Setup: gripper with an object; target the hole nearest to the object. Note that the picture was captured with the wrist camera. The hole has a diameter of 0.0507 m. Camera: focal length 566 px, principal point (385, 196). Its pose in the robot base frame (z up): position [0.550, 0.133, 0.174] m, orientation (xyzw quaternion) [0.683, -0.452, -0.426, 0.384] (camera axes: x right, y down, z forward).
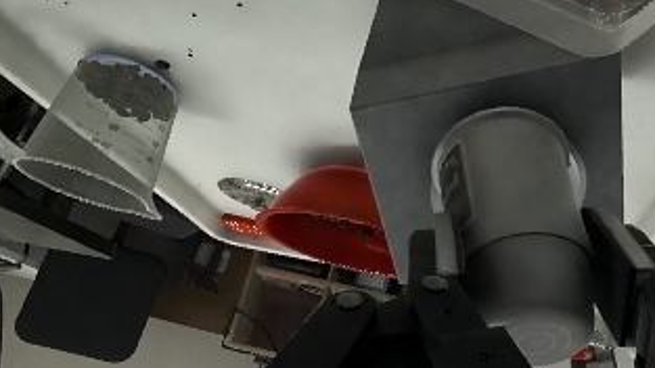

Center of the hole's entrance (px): (507, 191)
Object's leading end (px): (498, 162)
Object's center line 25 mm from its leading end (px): (509, 213)
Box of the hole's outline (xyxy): [437, 127, 579, 247]
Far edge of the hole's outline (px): (522, 245)
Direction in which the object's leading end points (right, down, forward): [0.01, -0.67, 0.74]
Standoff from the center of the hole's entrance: 5.1 mm
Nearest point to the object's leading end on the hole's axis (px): (509, 199)
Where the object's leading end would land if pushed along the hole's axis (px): (496, 155)
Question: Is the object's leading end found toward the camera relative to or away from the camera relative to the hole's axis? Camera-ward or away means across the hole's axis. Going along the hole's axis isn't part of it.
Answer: Toward
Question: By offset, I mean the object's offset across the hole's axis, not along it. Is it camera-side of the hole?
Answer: Yes.
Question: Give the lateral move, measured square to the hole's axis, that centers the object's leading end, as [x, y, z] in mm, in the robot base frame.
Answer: [-9.3, -9.7, 7.5]
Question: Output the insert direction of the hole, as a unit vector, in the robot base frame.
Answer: [-0.63, 0.00, -0.78]
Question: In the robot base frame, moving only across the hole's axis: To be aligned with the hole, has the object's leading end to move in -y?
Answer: Yes
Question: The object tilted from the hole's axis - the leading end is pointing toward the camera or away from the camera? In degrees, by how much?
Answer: 10.4° toward
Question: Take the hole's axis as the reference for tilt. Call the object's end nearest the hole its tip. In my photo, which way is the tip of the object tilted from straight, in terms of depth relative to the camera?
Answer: Toward the camera
